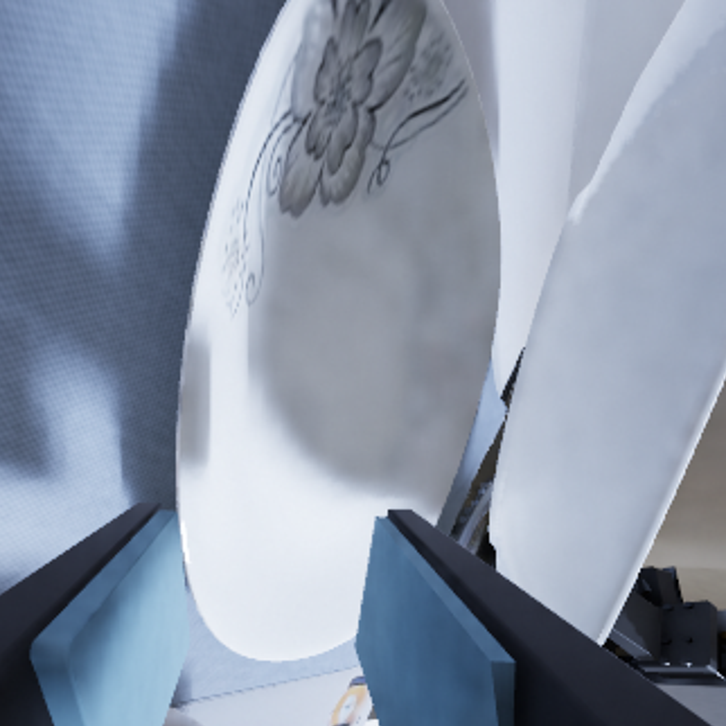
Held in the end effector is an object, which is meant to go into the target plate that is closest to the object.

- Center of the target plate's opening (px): [391, 436]
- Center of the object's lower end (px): [535, 400]
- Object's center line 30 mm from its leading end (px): [640, 398]
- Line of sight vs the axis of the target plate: 64.2°
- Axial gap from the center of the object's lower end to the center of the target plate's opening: 43 mm
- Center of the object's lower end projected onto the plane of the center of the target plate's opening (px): [426, 394]
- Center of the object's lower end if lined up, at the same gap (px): [502, 450]

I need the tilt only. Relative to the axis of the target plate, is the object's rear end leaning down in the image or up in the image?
Up

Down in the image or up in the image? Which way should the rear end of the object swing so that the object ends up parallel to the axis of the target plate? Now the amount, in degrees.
Down, 4.4°

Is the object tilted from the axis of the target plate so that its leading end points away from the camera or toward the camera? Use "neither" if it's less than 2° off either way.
Toward

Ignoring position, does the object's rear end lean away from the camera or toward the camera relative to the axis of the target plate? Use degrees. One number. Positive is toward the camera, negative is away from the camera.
-4.2

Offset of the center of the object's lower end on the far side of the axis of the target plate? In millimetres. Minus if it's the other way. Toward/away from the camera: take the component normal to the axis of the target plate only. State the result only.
+27
